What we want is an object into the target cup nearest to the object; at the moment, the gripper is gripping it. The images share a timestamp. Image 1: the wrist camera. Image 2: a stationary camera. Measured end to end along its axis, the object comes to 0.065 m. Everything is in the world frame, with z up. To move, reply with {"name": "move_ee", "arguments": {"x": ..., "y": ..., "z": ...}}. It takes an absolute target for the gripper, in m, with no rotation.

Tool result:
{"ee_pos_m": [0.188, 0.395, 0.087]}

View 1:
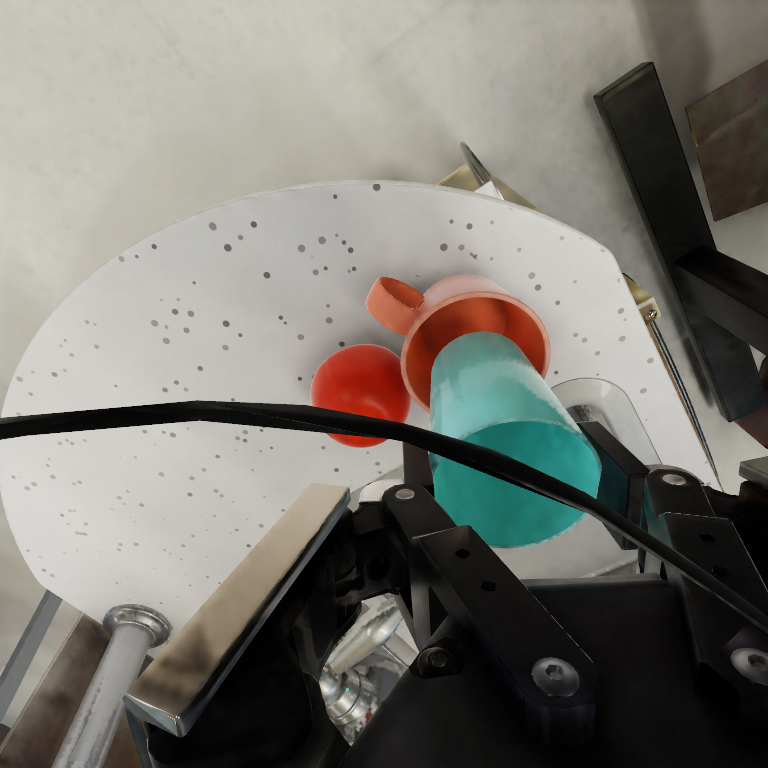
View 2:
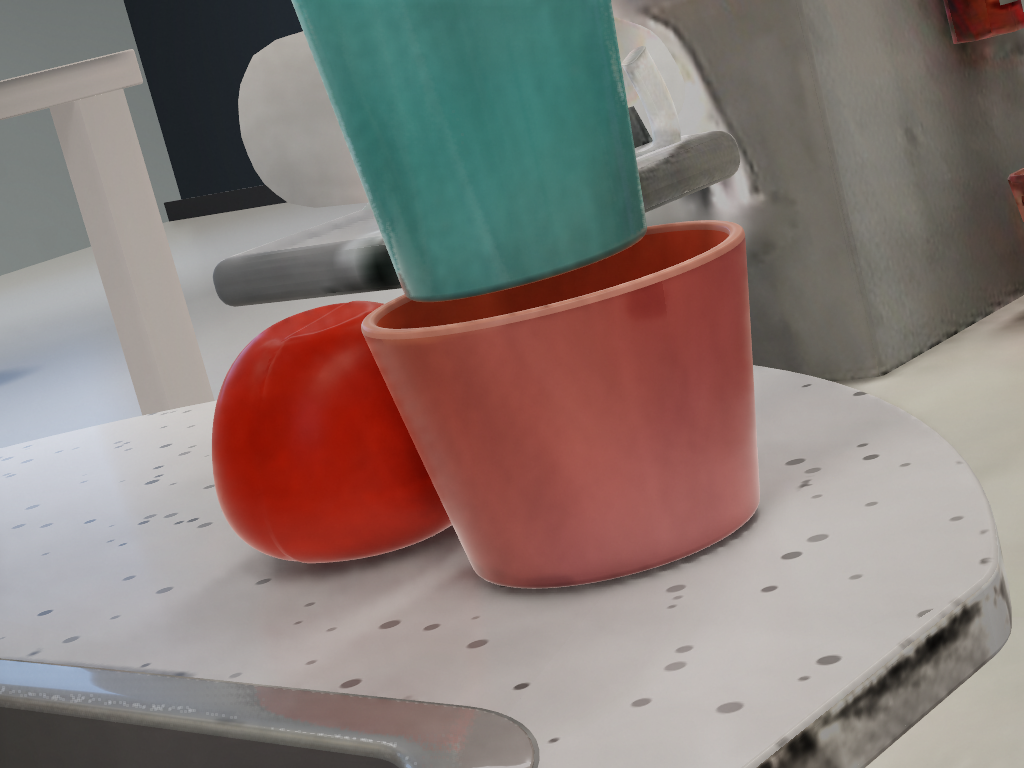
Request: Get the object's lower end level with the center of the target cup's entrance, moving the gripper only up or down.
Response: {"name": "move_ee", "arguments": {"x": 0.188, "y": 0.395, "z": 0.085}}
